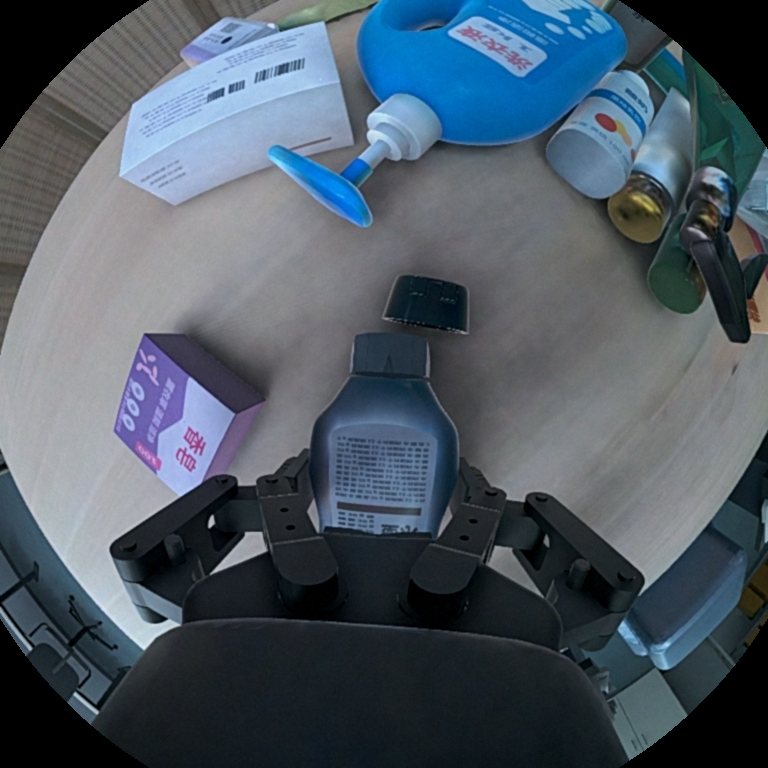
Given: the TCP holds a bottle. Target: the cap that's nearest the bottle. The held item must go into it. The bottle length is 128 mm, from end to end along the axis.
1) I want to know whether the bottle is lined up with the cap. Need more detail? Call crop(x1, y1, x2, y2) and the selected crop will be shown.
crop(260, 290, 560, 590)
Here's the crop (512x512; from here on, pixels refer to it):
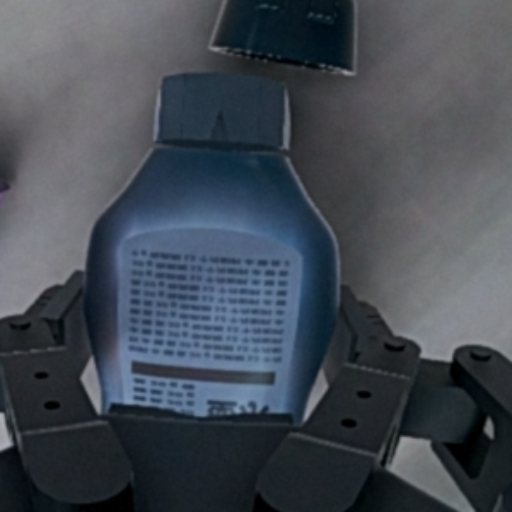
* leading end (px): (224, 85)
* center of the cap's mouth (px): (281, 60)
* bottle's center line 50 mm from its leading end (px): (212, 276)
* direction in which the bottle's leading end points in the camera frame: [0.06, -1.00, 0.05]
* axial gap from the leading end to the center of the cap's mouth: 9.2 mm
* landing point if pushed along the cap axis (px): (230, 51)
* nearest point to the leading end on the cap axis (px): (275, 94)
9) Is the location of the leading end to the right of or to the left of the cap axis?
left
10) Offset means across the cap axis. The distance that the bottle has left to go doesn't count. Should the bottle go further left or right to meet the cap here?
right
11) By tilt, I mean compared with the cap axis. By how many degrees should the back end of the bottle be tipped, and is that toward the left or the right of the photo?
7°, toward the left.
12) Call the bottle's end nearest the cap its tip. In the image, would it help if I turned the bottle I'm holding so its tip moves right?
Yes
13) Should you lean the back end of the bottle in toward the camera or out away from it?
away
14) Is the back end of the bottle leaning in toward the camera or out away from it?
toward
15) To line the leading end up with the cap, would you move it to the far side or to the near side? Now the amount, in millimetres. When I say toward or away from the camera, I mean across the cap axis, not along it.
Hard to tell from this view: somewhere between 14.0 mm to the near side and 15.0 mm to the far side. A closer look or another angle would help.
